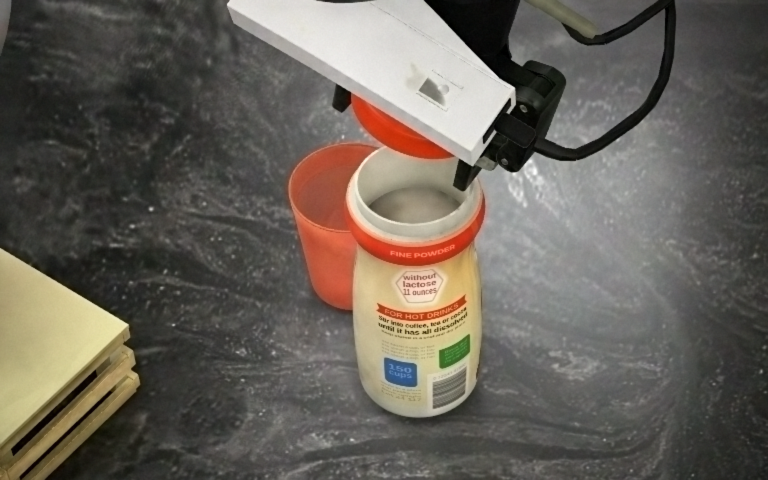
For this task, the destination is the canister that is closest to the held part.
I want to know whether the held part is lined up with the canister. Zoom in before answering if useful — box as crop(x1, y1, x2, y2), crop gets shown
crop(260, 20, 550, 310)
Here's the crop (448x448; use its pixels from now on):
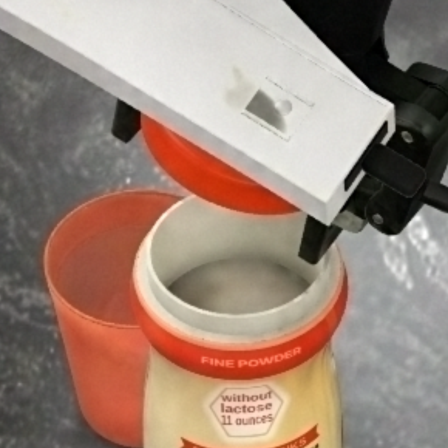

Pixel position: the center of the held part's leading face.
x=244, y=137

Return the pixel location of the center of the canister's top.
x=237, y=249

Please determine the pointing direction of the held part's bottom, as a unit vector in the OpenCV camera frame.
[-0.24, 0.65, 0.72]

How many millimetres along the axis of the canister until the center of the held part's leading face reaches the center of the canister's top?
32 mm

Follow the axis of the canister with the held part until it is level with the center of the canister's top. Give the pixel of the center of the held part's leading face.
x=246, y=202

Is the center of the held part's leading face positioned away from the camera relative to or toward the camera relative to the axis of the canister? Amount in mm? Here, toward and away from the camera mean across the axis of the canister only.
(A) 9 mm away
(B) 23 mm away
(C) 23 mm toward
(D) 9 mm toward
B

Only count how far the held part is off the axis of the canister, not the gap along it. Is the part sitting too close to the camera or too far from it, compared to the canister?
Too far

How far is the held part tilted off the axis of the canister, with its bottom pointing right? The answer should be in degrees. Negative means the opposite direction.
-15.9

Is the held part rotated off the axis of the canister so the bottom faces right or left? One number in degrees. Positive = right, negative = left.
-15.9

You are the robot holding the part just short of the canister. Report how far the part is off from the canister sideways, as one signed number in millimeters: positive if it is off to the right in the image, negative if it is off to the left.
+4 mm
